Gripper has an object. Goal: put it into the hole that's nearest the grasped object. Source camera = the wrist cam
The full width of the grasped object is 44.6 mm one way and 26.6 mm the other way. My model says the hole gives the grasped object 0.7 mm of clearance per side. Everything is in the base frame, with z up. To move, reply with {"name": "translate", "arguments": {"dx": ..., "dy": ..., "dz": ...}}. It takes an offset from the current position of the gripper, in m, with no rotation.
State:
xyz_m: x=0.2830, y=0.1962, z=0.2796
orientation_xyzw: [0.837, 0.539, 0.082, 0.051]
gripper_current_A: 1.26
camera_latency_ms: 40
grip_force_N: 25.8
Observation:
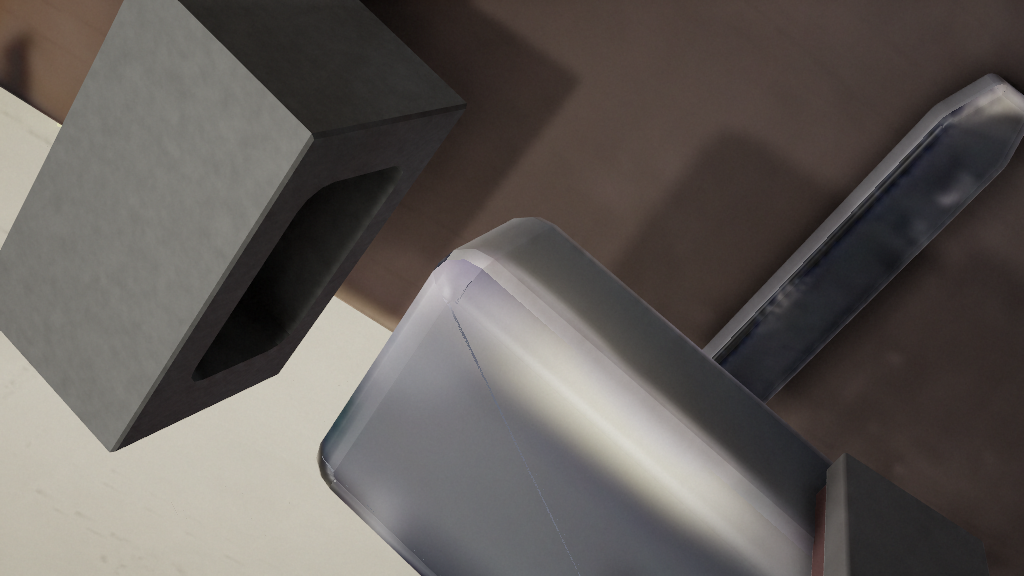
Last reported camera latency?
40 ms

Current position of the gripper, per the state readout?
x=0.2830, y=0.1962, z=0.2796
